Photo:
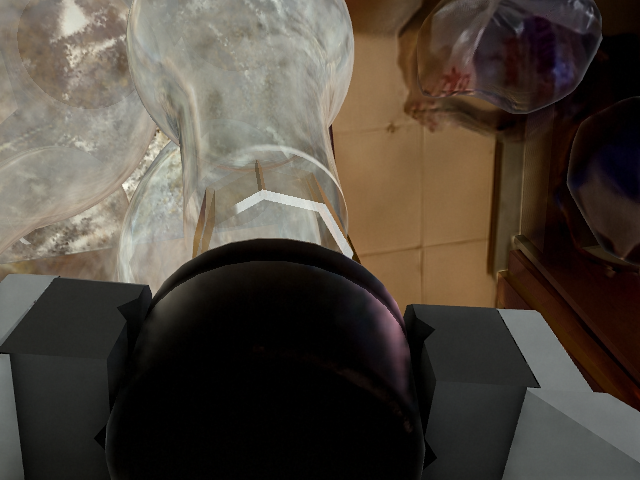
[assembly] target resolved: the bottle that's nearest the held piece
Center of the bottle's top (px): (272, 265)
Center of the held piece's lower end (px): (276, 346)
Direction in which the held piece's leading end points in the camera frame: [0.00, -0.53, 0.85]
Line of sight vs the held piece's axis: 42°
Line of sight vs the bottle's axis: 28°

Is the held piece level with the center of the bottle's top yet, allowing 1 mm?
No
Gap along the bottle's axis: 23.9 mm
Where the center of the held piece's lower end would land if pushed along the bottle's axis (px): (262, 252)

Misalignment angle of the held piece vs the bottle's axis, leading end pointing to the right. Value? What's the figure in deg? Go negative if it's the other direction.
9

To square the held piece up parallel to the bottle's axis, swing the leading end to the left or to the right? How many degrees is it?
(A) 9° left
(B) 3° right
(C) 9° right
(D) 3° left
A

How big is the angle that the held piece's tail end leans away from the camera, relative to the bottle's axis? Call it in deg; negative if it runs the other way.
5

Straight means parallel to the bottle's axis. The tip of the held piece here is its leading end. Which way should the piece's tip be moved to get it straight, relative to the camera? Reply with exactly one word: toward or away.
away

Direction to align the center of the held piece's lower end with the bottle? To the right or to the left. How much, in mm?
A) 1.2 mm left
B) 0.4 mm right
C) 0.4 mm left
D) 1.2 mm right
D

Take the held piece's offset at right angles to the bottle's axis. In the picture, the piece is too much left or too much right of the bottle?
Too much left

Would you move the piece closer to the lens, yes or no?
No

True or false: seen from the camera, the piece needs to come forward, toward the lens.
False
